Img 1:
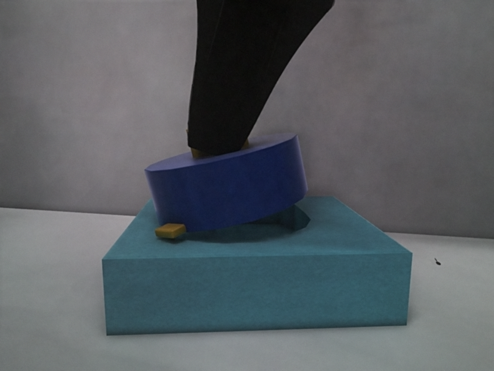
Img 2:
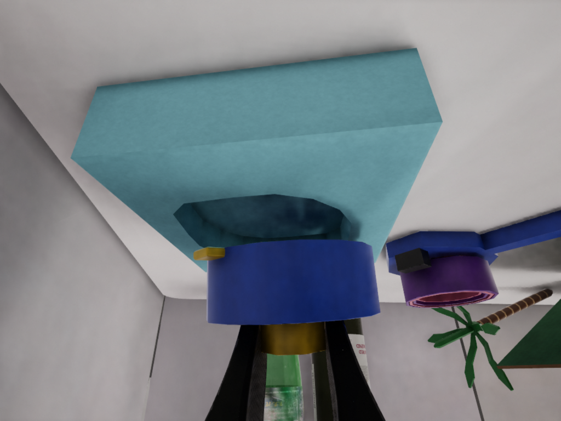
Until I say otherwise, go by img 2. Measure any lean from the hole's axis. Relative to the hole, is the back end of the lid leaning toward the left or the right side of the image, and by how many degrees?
Toward the right side, 2 degrees
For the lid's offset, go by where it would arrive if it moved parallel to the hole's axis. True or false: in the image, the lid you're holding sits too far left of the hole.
False
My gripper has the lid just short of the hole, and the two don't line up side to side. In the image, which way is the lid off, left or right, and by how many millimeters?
Right, 8.3 mm
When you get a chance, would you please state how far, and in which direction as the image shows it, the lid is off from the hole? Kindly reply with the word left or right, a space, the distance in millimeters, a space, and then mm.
right 8.3 mm
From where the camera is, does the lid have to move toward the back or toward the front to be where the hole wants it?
front
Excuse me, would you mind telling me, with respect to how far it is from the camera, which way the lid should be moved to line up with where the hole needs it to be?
Nearer the camera
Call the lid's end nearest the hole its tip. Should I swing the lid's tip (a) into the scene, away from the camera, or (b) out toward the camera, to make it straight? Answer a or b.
a
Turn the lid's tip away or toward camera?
away
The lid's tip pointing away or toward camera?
toward
